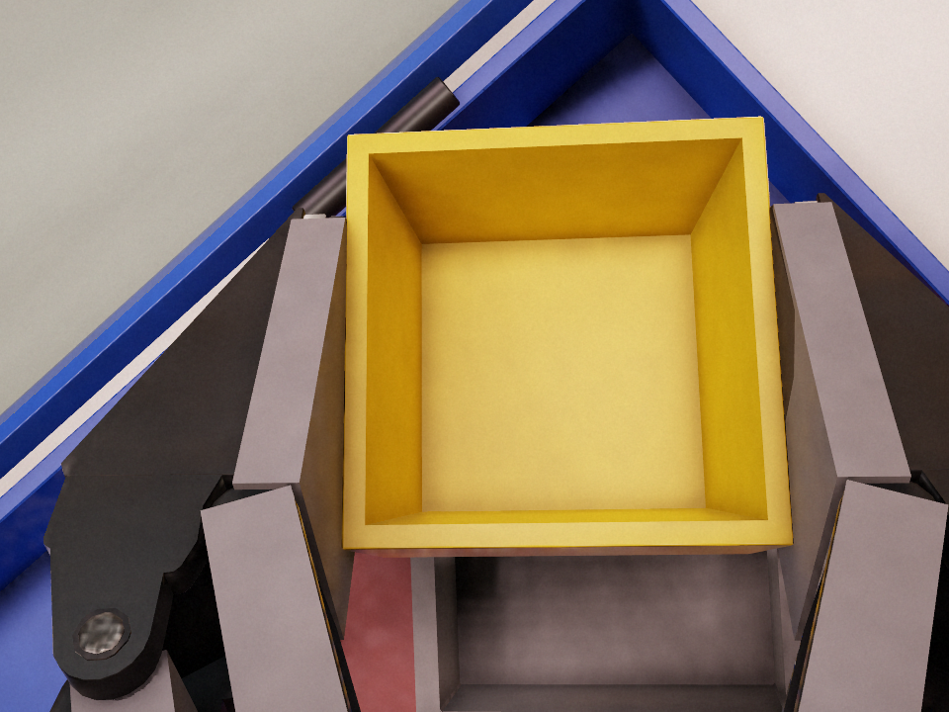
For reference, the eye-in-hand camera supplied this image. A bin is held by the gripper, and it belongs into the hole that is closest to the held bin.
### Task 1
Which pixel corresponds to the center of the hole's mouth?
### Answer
(600, 538)
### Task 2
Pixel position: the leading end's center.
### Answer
(558, 375)
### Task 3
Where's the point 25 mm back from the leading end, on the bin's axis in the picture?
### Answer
(557, 333)
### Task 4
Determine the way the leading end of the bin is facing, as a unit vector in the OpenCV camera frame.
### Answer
[0.10, 0.22, 0.97]
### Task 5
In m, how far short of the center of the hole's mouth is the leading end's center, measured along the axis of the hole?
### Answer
Can't tell exactly when looking along the axis: roughly 0.012 to 0.029 m. A look from the side would help.
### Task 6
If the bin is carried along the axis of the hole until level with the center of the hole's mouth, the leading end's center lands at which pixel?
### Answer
(568, 379)
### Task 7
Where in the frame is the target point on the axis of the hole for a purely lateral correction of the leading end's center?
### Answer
(593, 552)
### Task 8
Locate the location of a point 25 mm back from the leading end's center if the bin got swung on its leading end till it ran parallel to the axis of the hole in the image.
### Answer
(538, 368)
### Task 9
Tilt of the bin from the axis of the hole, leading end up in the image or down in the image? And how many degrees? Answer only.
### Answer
down, 9 degrees
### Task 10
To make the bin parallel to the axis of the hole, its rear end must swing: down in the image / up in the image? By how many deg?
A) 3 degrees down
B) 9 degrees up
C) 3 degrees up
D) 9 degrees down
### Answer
D
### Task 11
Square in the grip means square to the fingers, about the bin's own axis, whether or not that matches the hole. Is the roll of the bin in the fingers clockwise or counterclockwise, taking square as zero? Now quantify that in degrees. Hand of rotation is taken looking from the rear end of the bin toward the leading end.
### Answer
0 degrees
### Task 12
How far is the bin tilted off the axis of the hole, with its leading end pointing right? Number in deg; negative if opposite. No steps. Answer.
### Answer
-5
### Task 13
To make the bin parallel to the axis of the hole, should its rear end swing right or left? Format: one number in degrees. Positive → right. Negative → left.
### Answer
-5
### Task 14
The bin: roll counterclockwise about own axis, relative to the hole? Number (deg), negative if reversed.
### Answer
-1
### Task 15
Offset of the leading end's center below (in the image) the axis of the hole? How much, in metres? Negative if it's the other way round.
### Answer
-0.023
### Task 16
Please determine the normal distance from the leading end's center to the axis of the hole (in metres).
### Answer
0.023 m
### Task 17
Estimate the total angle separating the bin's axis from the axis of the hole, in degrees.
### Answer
10 degrees
